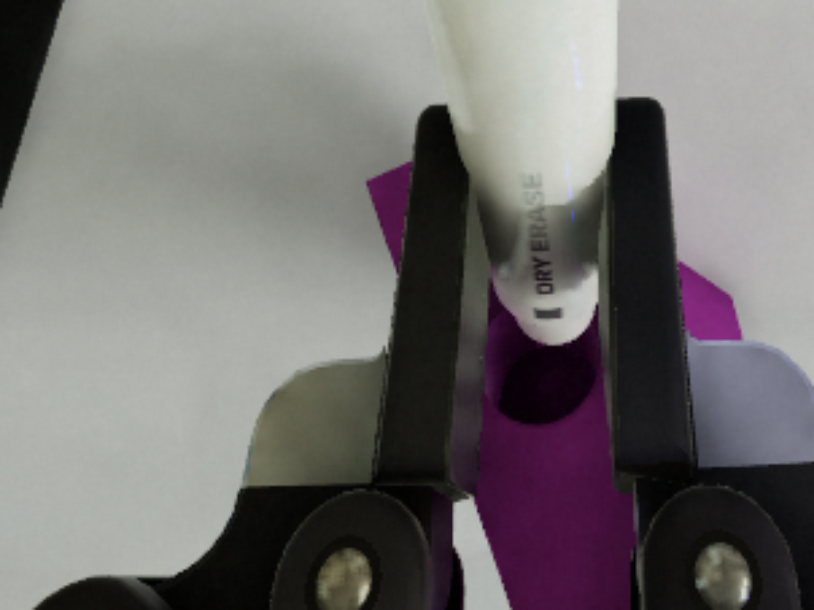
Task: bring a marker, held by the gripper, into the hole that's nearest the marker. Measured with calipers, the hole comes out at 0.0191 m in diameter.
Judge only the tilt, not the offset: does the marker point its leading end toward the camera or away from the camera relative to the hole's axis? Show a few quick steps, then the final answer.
Leading end at (554, 304)
50 mm back along its center line: (536, 128)
If it were straight, that would be at (525, 142)
The difference has a component of 11.4 px away from the camera
At about 7.58 px/mm, that's 11.4 / 7.58 = 1.5 mm
Its tail end leans asin(1.5 / 50) = 2° that way, so its leading end points toward the camera
So: Toward

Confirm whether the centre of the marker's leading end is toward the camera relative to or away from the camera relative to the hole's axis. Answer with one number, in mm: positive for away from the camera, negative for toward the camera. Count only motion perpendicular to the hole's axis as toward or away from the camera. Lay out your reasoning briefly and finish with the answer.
Leading end at (554, 304), hole at (539, 355)
Gap along the axis ≈ 1.6 mm
Pushed straight in, it lands at (555, 307)
Its miss has a component of 41.4 px away from the camera
Scale that way ≈ 6.45 px/mm
Offset = 41.4 / 6.45 = 6.4 mm
So: +6.4

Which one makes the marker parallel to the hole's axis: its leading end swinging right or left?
Right
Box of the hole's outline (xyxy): [478, 293, 599, 424]
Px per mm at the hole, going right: 6.4
